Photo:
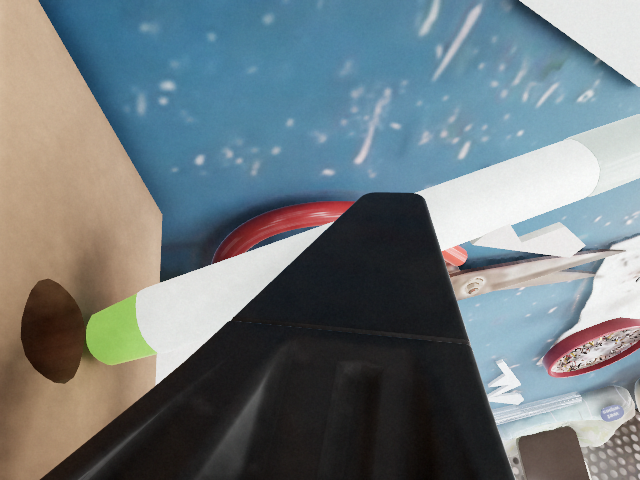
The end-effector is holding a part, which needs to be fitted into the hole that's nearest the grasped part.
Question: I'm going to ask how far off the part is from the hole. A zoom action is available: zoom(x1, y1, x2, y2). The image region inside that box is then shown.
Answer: zoom(0, 90, 390, 480)
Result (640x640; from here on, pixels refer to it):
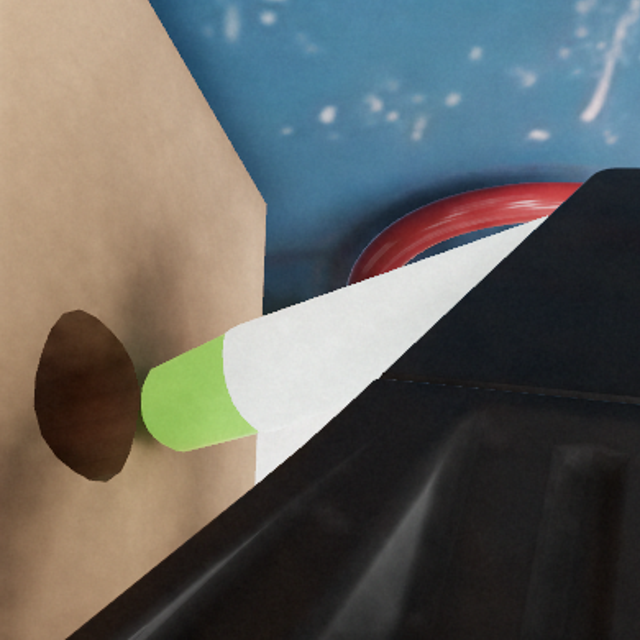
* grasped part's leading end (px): [162, 411]
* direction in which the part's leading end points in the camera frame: [-0.94, 0.34, -0.07]
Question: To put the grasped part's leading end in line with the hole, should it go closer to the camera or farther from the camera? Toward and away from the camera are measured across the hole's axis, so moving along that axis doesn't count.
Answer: closer
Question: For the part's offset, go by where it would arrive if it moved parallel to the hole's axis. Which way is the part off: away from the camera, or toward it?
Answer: away
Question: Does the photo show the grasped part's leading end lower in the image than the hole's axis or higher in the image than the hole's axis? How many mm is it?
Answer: lower, 3.3 mm
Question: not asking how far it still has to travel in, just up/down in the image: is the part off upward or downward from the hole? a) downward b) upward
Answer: a
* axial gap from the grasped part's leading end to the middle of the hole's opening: 2.1 mm
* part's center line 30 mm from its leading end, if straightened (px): [430, 352]
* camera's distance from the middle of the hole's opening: 8.0 cm
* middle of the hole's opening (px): [92, 394]
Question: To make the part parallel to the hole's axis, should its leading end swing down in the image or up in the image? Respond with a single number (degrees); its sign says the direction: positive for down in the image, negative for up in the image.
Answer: -8
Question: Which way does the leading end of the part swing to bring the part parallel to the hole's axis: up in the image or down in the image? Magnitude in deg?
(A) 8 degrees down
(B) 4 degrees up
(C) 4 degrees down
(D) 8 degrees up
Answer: D
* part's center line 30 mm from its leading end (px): [420, 318]
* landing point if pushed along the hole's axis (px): [142, 416]
